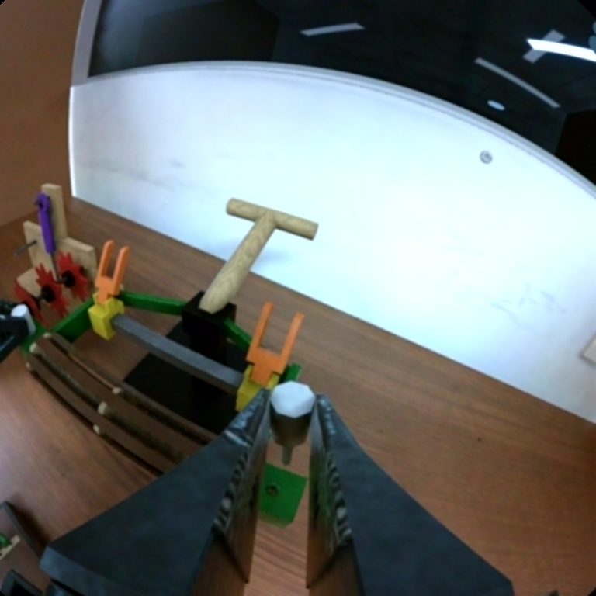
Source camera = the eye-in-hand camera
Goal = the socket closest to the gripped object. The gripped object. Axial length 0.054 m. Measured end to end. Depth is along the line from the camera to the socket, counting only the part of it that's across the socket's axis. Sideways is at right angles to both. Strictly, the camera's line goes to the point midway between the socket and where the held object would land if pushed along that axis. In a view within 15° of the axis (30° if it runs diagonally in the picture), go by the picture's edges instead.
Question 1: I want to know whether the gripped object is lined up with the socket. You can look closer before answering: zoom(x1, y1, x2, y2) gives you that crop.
zoom(240, 410, 340, 510)
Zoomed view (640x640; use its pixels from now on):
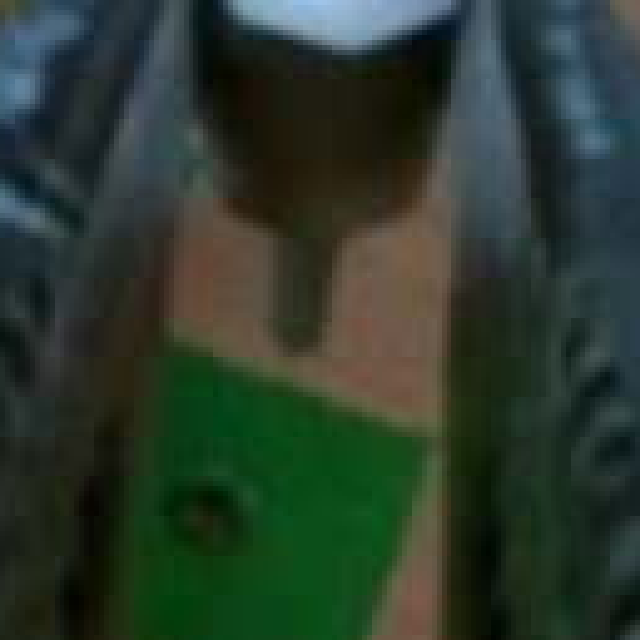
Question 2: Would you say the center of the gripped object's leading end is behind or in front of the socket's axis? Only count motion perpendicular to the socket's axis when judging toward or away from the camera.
behind
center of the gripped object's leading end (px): [296, 349]
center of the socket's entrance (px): [210, 509]
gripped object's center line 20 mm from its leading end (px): [308, 230]
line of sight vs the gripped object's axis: 24 deg
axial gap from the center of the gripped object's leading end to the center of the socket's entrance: 26 mm
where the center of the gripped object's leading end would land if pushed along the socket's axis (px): [241, 450]
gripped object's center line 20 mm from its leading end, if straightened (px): [351, 245]
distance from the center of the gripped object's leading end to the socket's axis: 6 mm
